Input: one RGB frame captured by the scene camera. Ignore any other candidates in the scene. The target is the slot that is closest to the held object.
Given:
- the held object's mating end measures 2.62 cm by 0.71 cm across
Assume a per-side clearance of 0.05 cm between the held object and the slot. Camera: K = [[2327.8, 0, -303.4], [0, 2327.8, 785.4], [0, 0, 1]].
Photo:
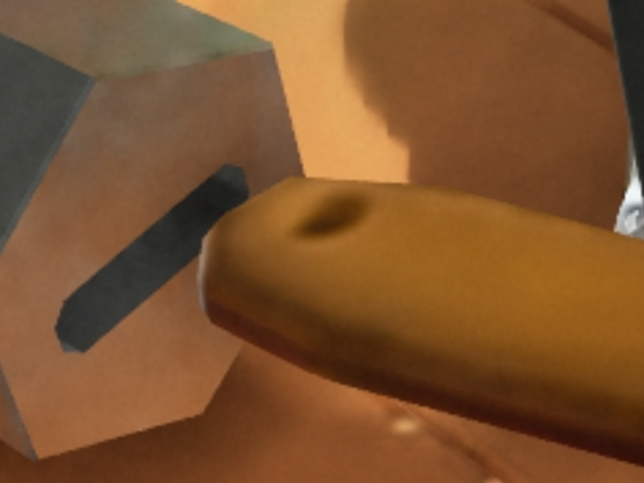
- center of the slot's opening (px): (153, 259)
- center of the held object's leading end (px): (226, 227)
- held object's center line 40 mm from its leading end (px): (570, 338)
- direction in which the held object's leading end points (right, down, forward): [-0.64, -0.41, 0.65]
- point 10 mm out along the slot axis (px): (218, 295)
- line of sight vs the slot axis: 50 degrees
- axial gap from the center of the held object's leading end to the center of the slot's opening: 6.6 mm
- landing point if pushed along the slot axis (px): (182, 205)
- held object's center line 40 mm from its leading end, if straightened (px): (526, 383)
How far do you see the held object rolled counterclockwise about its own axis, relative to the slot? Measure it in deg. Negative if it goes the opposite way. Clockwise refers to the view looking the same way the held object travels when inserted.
-10
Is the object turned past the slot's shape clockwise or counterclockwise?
clockwise
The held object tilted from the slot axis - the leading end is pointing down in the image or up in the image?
down
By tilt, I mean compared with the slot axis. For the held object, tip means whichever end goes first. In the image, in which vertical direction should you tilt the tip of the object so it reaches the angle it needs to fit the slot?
Up
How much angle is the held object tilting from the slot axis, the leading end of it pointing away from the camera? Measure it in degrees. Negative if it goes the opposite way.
-4
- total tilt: 9 degrees
